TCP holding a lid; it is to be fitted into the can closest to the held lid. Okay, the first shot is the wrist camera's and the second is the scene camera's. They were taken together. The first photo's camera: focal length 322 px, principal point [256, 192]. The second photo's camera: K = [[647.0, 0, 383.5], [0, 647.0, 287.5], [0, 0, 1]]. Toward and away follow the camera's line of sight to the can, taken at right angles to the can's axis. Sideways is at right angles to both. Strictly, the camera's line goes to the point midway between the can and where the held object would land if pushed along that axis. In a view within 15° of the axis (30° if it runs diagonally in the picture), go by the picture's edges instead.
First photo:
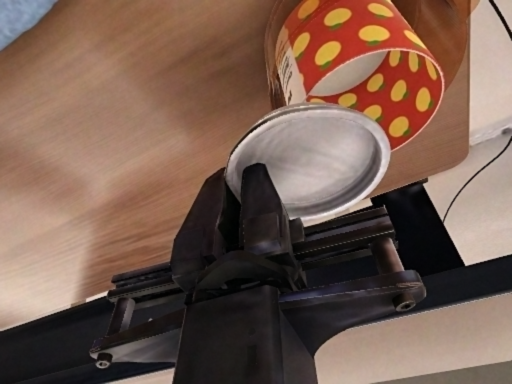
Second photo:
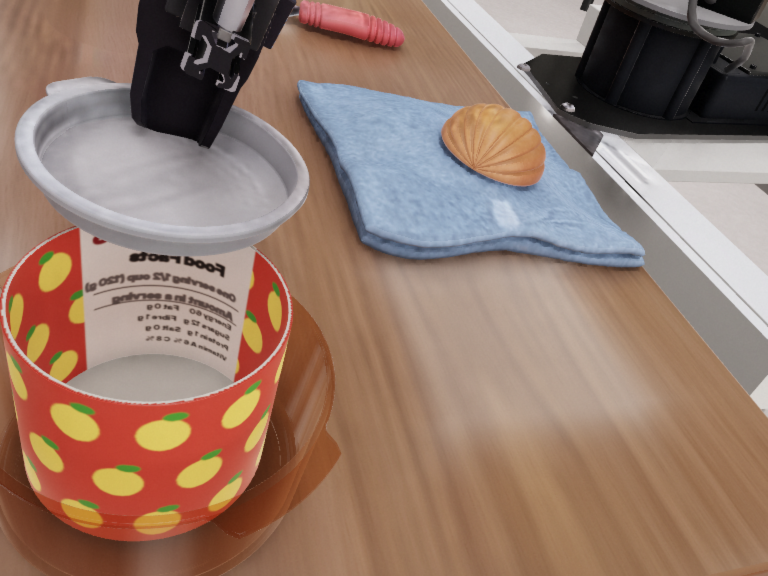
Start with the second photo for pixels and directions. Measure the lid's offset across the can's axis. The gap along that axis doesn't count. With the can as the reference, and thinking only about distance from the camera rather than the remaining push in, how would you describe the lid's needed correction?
Closer to the camera
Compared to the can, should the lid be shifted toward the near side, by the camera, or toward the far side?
Toward the near side, 30.0 mm.
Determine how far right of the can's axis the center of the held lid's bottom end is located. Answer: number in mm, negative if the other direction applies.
+1.9
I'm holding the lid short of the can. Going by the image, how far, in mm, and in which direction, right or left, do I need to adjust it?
1.9 mm, left
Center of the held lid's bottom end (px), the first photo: [303, 159]
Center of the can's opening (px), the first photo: [366, 116]
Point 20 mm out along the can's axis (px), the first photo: [382, 151]
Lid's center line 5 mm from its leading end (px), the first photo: [305, 168]
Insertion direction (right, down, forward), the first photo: [-0.11, -0.81, 0.58]
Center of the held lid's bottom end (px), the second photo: [171, 182]
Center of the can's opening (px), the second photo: [157, 296]
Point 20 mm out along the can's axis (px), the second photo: [160, 225]
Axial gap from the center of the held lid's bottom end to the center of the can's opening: 10.9 mm
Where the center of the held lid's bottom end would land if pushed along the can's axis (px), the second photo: [169, 217]
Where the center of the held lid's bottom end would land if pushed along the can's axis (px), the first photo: [298, 140]
